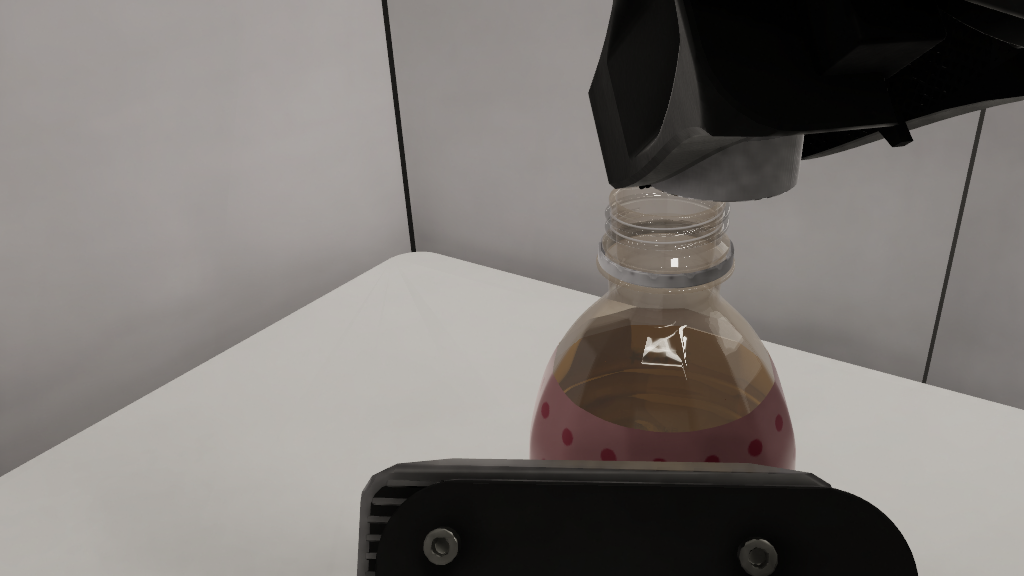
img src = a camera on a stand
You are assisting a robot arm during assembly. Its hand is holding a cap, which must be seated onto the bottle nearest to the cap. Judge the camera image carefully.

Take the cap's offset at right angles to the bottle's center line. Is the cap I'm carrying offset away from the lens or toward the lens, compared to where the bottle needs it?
It's offset toward the lens.

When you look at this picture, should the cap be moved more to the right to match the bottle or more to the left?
left
